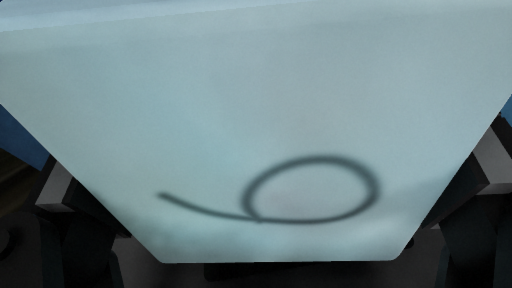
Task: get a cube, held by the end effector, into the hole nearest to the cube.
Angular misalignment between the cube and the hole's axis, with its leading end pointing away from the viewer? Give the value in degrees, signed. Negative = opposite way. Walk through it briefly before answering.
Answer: If it were straight, the cube would be seen about 30° from end-on
It's seen about 39° from end-on
Its rear end leans 39 - 30 = 9° away from the viewer, so its leading end points toward the viewer
Final answer: -9

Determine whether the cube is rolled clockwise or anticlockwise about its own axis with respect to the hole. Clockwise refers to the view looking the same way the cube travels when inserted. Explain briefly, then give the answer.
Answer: Across its leading end, its midline runs from [184, 172] to [363, 164]
Matched to the hole, that would run from [182, 180] to [360, 156]
So it's rolled about 7° clockwise
Final answer: clockwise

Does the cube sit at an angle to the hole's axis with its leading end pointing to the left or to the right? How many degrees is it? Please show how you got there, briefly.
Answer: Leading end at [271, 168]
50 mm back along its center line: [261, 42]
If it were straight, that would be at [241, 62]
The difference has a component of 24.4 px to the right
At about 4.18 px/mm, that's 24.4 / 4.18 = 5.8 mm
Its rear end leans asin(5.8 / 50) = 7° that way, so its leading end points to the left
Final answer: left, 7 degrees

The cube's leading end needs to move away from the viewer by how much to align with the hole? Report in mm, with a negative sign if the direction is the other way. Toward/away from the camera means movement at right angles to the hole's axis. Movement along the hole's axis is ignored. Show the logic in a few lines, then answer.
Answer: Leading end at [271, 168], hole at [286, 171]
Gap along the axis ≈ 10.2 mm
Pushed straight in, it lands at [274, 180]
Its miss has a component of 6.0 px toward the viewer
Scale that way ≈ 2.14 px/mm
Offset = 6.0 / 2.14 = 2.8 mm
Final answer: 2.8

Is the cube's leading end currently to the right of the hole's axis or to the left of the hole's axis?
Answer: left

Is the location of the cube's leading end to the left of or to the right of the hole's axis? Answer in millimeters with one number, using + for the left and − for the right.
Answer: 5.5

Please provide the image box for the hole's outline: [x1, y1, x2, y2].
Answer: [202, 92, 417, 283]

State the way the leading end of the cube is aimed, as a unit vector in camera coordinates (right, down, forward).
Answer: [0.09, 0.69, 0.72]
